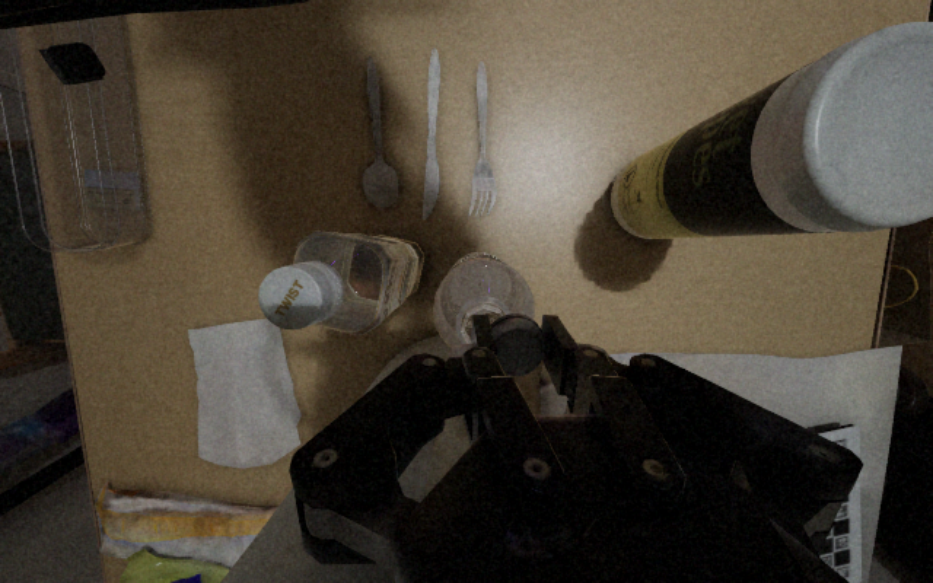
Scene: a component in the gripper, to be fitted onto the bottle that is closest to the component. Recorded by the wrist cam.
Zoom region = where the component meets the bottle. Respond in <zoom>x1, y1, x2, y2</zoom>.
<zoom>430, 270, 590, 430</zoom>
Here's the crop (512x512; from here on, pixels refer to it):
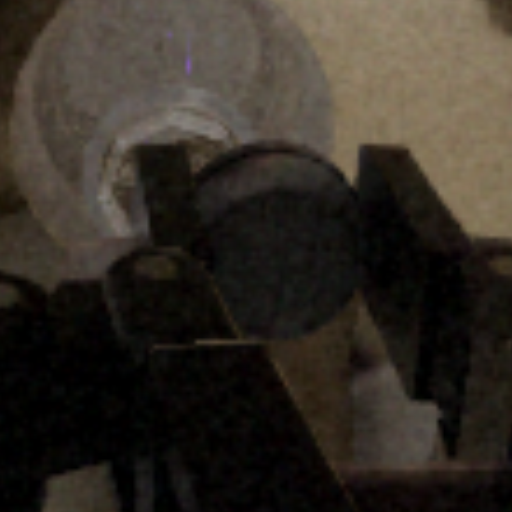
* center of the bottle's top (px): (176, 192)
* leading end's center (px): (266, 230)
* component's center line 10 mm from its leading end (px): (278, 261)
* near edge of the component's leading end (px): (243, 144)
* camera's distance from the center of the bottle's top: 17.8 cm
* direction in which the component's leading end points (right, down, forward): [-0.04, -0.31, 0.95]
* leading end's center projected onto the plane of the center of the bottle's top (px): (262, 221)
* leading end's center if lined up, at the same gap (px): (177, 201)
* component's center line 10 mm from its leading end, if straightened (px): (274, 250)

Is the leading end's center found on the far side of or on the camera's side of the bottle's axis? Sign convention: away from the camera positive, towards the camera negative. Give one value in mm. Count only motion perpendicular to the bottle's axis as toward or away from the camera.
8

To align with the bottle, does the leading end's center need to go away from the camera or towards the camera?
towards
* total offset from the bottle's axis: 15 mm
